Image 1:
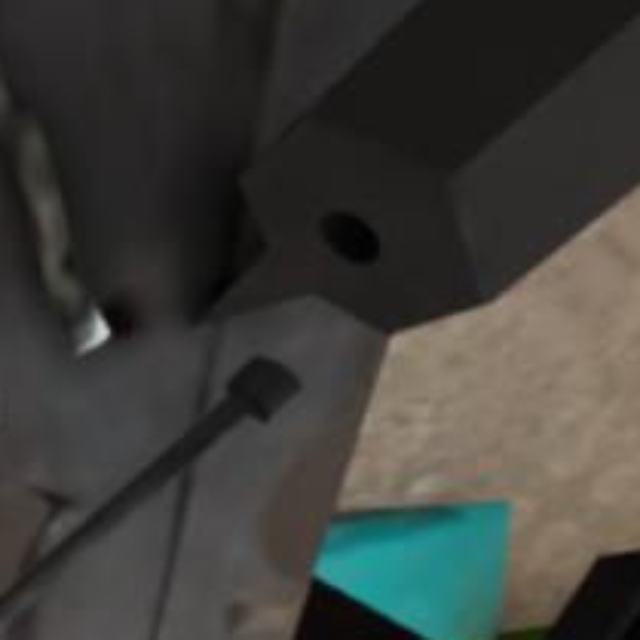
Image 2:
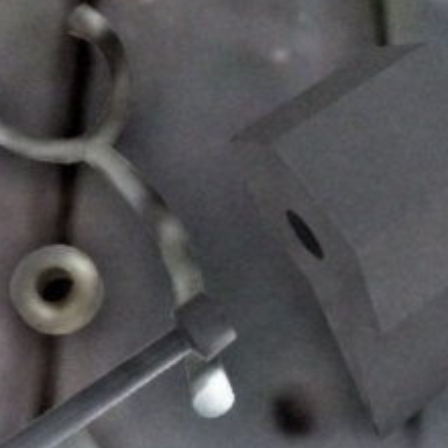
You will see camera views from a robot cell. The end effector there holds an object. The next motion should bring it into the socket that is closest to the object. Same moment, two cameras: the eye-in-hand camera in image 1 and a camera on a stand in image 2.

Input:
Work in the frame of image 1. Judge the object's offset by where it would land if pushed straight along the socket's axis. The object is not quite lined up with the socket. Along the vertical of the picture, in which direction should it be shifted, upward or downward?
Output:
Upward
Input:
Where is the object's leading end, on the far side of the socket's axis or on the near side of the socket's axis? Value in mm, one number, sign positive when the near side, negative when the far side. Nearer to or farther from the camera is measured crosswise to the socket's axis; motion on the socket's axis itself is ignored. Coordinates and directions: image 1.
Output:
3.0
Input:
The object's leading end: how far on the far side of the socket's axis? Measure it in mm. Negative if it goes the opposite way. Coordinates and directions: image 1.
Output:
-3.0
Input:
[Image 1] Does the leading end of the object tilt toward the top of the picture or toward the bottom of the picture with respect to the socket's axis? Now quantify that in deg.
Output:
1.5 deg up
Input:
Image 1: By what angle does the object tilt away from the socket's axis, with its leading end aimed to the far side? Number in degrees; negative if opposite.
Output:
1.4
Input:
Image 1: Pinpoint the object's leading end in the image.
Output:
(277, 373)
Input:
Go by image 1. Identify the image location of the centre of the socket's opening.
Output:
(348, 237)
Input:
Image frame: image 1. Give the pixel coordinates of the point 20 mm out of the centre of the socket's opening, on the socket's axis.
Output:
(205, 364)
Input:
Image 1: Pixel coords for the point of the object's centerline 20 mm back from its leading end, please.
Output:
(145, 490)
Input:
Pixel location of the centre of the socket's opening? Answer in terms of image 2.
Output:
(304, 234)
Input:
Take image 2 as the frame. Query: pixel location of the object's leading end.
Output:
(218, 313)
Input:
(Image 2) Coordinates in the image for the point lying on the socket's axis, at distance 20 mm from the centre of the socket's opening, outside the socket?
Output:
(179, 321)
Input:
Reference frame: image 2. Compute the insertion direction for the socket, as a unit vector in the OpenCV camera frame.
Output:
[0.75, -0.53, 0.40]
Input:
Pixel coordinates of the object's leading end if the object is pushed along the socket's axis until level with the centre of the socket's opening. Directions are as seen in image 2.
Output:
(324, 239)
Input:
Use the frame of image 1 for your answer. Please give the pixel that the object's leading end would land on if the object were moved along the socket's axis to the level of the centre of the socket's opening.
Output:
(405, 264)
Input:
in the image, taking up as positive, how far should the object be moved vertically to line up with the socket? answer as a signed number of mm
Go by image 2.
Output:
+2.0 mm
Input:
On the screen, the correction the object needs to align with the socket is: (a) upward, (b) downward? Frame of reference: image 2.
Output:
(a) upward
